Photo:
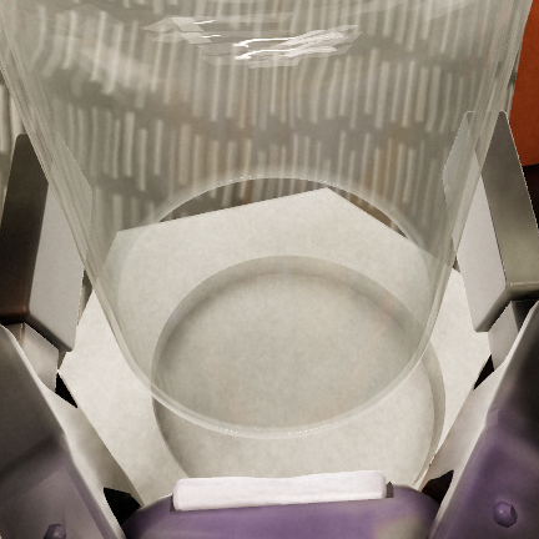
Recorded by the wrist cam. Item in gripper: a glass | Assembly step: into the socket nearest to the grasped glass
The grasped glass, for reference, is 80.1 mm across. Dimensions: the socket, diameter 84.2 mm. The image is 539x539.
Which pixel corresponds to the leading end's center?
[273, 286]
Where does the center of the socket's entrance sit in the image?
[300, 372]
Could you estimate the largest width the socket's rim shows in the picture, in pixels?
299 px
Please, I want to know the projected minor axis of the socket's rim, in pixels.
269 px
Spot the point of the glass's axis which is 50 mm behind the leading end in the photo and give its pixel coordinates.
[265, 128]
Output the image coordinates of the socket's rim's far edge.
[326, 260]
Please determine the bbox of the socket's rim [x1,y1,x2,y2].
[150, 255, 445, 529]
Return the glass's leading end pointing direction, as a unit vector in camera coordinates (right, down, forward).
[0.02, 0.60, 0.80]
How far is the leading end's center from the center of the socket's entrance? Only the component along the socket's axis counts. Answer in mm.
30.0 mm
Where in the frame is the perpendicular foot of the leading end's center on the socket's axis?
[318, 318]
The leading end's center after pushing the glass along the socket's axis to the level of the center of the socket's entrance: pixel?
[262, 343]
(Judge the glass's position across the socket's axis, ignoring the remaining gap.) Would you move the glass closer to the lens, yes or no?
Yes
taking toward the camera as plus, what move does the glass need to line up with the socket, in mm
+6.0 mm
